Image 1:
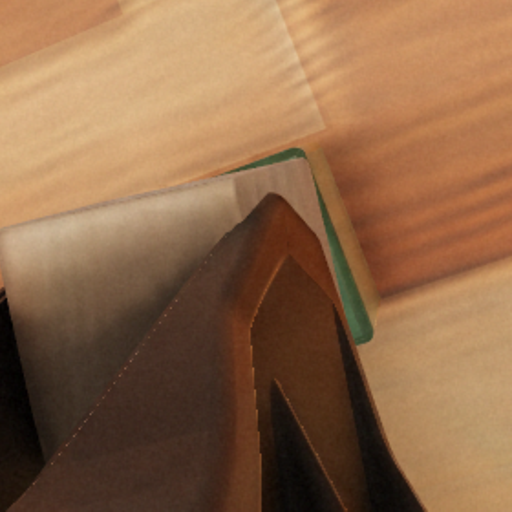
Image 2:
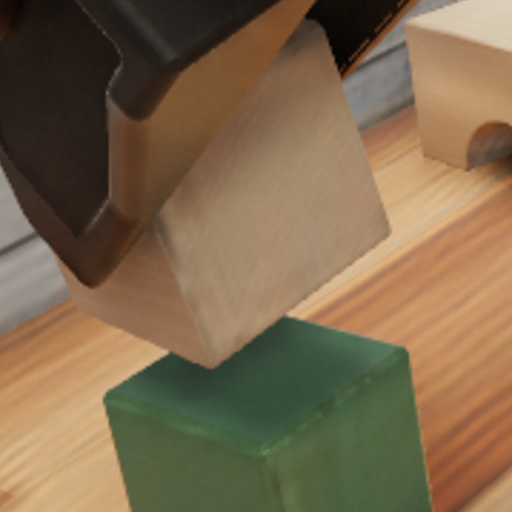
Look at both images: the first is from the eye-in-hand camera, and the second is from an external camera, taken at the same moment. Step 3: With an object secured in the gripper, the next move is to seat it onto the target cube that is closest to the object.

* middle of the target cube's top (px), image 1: (245, 274)
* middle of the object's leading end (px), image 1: (227, 287)
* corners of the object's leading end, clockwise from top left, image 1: (105, 200), (308, 156), (362, 383), (152, 409)
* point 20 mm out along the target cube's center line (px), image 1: (219, 300)
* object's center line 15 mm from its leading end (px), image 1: (185, 312)
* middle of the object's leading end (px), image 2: (232, 276)
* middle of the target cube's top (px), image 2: (253, 368)
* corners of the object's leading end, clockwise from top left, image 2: (77, 312), (247, 193), (395, 238), (215, 374)
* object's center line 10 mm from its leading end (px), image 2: (207, 208)
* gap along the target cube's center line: 13.1 mm
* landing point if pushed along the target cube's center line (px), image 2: (250, 368)
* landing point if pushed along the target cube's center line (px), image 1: (243, 271)
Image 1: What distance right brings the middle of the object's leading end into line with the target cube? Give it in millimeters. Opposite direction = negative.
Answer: 0.2
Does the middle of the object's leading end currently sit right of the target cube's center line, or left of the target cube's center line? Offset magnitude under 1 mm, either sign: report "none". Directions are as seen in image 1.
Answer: none
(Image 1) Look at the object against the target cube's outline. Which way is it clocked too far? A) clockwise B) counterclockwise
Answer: A
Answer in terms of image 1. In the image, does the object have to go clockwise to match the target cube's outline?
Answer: No.
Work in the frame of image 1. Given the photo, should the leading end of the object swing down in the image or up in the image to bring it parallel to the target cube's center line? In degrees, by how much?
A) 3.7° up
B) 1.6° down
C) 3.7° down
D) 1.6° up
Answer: B
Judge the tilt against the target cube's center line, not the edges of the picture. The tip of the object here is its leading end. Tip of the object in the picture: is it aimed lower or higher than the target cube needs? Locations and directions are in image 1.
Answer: higher
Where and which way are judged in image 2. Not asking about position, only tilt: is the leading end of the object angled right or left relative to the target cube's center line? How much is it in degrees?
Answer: 8.3° right
